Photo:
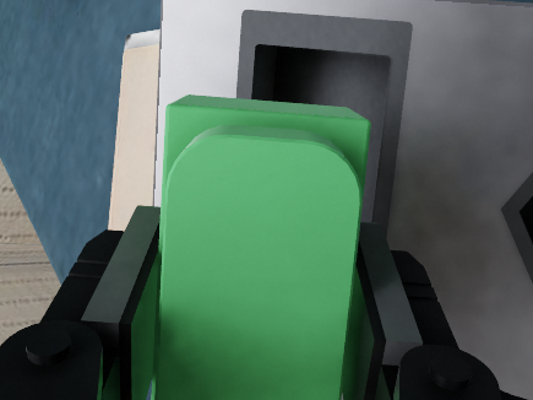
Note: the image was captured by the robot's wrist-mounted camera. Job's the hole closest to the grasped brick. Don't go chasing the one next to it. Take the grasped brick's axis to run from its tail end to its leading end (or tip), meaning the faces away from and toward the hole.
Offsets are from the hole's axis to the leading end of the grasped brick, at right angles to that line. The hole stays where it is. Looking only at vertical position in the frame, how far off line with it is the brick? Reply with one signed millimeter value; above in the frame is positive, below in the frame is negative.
-9 mm

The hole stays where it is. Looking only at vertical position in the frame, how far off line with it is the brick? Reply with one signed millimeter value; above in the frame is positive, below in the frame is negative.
-9 mm

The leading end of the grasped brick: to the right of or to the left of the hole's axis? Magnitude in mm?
Left, 4 mm

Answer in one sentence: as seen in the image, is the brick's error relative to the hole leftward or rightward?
Its error is leftward.

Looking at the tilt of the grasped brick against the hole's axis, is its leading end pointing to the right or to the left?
Left

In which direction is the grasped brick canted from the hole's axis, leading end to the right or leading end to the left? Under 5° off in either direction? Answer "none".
Left
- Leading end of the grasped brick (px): [255, 260]
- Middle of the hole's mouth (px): [308, 182]
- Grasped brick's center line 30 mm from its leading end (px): [253, 326]
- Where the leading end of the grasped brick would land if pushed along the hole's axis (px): [294, 217]
